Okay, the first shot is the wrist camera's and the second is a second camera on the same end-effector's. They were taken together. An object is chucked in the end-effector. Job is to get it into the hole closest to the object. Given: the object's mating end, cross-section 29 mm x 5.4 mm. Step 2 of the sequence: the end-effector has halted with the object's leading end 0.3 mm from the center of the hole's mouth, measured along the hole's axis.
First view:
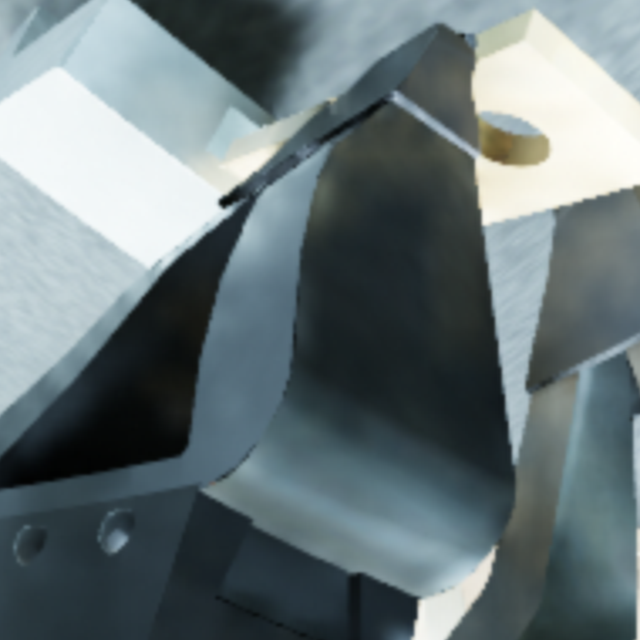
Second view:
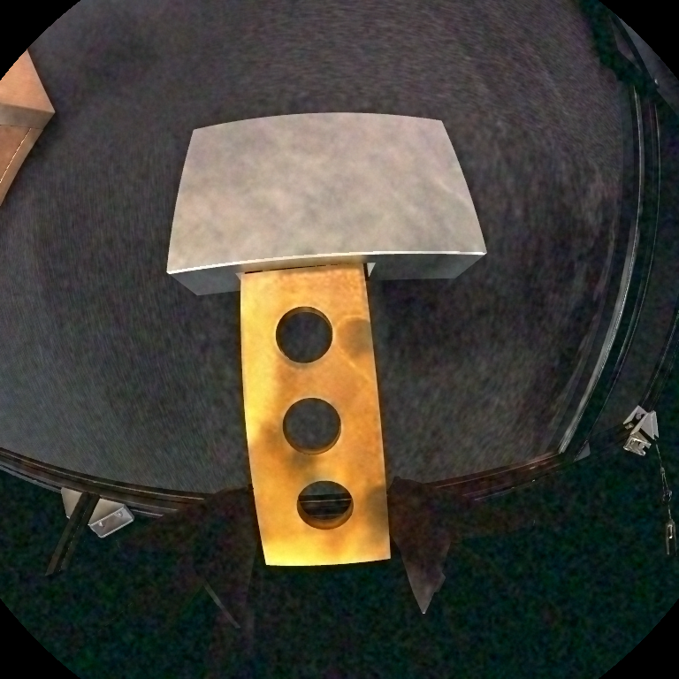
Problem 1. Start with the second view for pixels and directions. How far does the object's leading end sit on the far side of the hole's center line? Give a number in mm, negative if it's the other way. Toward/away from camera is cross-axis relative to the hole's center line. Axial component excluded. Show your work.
The second view: leading end at [302, 270], hole at [305, 273]
The first view: leading end at [290, 199], hole at [292, 183]
Let g be the gap along the axis, d the offset away from the second view's camera, and s the offset to the right in the second view
s ≈ -0.8 mm
In the second view it looks -0.8 mm out along the axis: 0.93 g + 0.36 d = -0.8
In the first view it looks 2.5 mm across the axis (down is positive): -0.62 d - 0.78 s = 2.5
Solving: g = 0.3 mm, d = -3.0 mm
Answer: -3.0
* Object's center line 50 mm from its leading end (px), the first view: [494, 135]
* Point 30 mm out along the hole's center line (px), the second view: [314, 398]
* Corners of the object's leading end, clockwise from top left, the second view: [240, 272], [363, 262], [360, 271], [246, 280]
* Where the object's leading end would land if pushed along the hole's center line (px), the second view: [302, 269]
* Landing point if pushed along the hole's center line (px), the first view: [289, 200]
